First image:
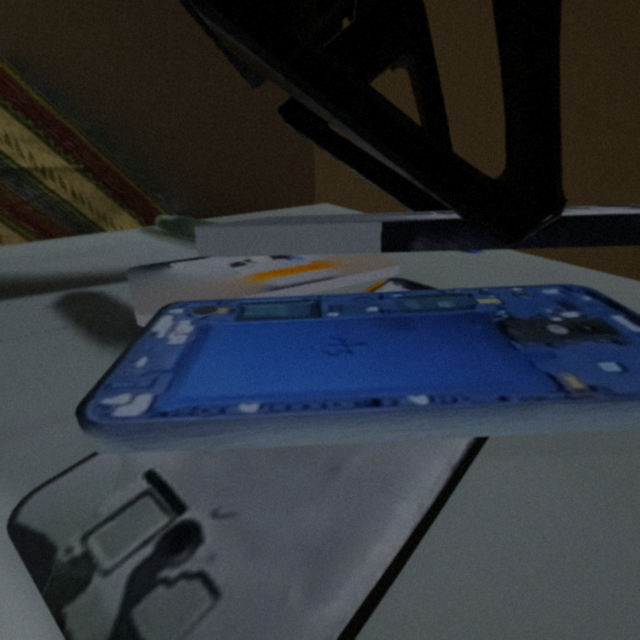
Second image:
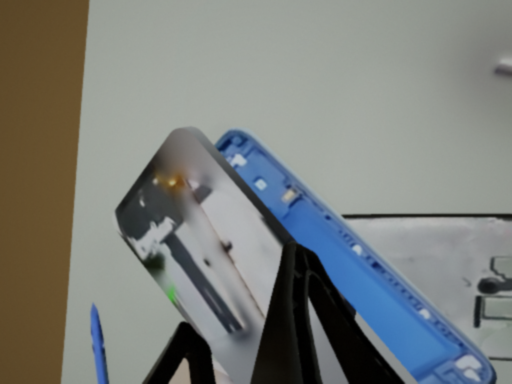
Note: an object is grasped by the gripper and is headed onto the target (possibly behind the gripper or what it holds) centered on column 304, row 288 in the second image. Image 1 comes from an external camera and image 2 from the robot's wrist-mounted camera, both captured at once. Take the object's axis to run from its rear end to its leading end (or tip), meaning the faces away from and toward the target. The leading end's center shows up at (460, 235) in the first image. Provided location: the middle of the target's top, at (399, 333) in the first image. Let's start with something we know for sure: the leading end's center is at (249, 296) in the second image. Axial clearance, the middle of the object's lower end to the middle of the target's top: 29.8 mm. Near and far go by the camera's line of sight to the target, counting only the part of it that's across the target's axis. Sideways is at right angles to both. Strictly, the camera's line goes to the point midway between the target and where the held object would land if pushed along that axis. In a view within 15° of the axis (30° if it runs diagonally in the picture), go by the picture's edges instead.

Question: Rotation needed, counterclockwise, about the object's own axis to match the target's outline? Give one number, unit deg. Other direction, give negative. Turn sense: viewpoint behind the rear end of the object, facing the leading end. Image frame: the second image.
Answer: 6
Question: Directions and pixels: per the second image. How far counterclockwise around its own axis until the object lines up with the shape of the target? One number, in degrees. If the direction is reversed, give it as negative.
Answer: 6
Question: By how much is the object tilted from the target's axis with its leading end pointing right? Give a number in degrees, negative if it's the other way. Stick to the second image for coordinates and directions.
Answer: 2
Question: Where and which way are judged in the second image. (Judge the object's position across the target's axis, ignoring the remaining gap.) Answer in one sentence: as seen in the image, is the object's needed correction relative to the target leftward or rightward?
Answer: Its needed correction is rightward.
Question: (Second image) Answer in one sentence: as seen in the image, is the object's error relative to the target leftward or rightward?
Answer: Its error is leftward.
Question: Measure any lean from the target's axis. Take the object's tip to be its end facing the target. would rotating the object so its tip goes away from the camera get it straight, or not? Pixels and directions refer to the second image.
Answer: yes
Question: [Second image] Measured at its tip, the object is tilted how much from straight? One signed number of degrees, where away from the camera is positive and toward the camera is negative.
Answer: -9°
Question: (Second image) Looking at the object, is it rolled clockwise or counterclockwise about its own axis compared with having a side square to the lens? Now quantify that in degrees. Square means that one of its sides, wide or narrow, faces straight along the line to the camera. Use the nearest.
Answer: clockwise, 13 degrees
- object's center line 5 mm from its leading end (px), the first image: (461, 219)
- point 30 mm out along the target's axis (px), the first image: (406, 243)
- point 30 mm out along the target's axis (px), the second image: (291, 318)
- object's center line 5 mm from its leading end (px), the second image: (244, 302)
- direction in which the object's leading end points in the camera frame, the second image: [0.42, -0.28, 0.87]
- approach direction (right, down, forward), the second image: [0.33, -0.16, 0.93]
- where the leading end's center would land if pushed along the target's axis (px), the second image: (268, 270)
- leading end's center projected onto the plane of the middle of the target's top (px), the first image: (448, 320)
